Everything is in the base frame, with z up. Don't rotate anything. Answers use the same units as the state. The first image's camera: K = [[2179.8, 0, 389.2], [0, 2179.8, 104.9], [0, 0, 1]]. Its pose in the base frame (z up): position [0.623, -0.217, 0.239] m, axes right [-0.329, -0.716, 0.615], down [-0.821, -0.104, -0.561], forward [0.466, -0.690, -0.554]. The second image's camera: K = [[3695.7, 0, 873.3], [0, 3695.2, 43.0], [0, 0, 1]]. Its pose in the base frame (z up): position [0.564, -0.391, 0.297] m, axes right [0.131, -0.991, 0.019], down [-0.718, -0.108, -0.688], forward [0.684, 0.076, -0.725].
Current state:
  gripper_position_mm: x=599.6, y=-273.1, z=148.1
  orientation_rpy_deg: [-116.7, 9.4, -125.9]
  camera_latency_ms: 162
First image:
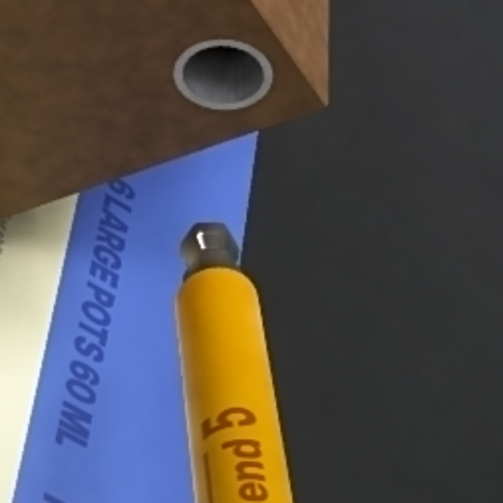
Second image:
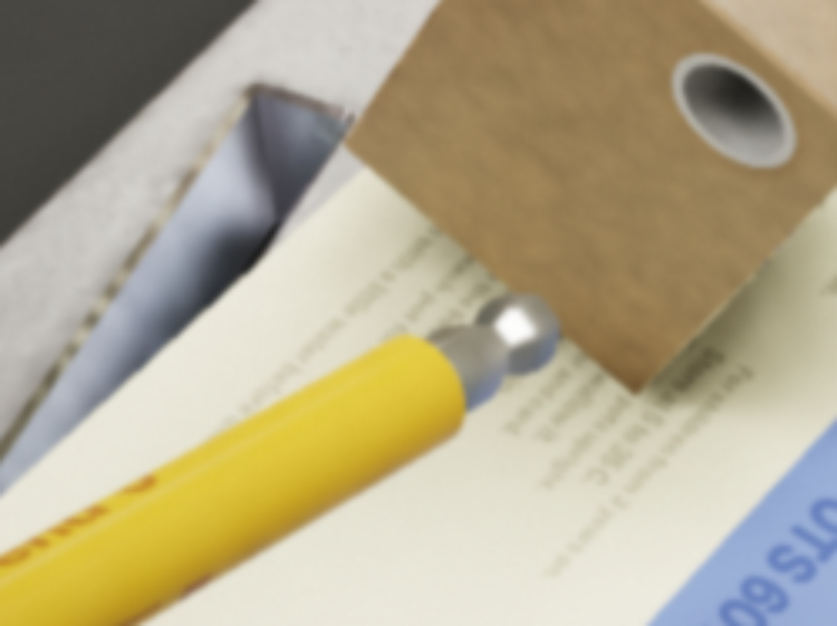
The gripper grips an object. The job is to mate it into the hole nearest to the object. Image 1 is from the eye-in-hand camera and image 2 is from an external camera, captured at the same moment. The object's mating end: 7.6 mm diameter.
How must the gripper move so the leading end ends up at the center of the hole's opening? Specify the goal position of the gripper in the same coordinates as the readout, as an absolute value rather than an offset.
x=620.5, y=-283.0, z=148.0
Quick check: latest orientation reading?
[-116.7, 9.4, -125.9]
